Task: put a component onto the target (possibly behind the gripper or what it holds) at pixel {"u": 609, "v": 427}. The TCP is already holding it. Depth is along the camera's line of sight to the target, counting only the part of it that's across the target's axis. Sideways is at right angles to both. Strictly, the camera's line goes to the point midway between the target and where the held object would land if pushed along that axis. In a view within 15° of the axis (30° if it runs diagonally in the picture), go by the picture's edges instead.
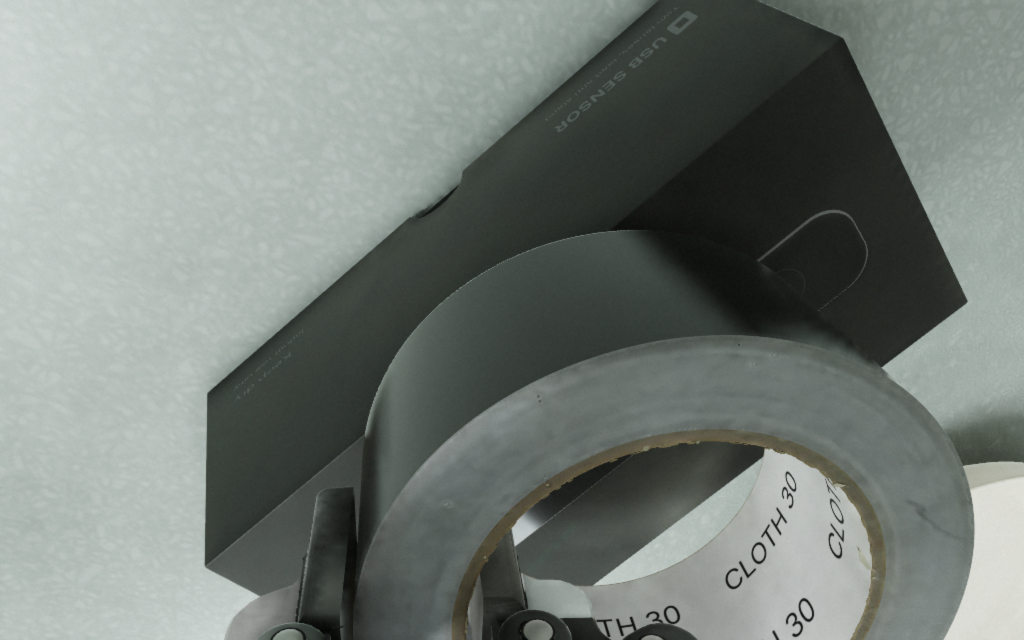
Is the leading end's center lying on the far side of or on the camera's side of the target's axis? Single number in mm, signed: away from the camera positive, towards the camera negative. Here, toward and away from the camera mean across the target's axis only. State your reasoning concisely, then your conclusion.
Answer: Leading end at [610, 461], target at [609, 427]
Gap along the axis ≈ 25.9 mm
Pushed straight on, it lands at [573, 396]
Its miss has a component of 44.4 px towards the camera
Scale that way ≈ 2.72 px/mm
Offset = 44.4 / 2.72 = 16.3 mm
Answer: -16.3
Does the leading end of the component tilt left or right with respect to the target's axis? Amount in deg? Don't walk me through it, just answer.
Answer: right, 5°
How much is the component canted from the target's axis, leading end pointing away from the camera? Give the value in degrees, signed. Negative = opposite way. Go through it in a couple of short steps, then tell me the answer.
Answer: Leading end at [610, 461]
50 mm back along its center line: [672, 616]
If it were straight, that would be at [707, 632]
The difference has a component of 26.9 px towards the camera
At about 3.02 px/mm, that's 26.9 / 3.02 = 8.9 mm
Its back end leans asin(8.9 / 50) = 10° that way, so its leading end points away from the camera
Answer: 10
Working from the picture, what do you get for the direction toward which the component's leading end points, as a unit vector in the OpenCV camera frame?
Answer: [-0.13, -0.43, 0.90]
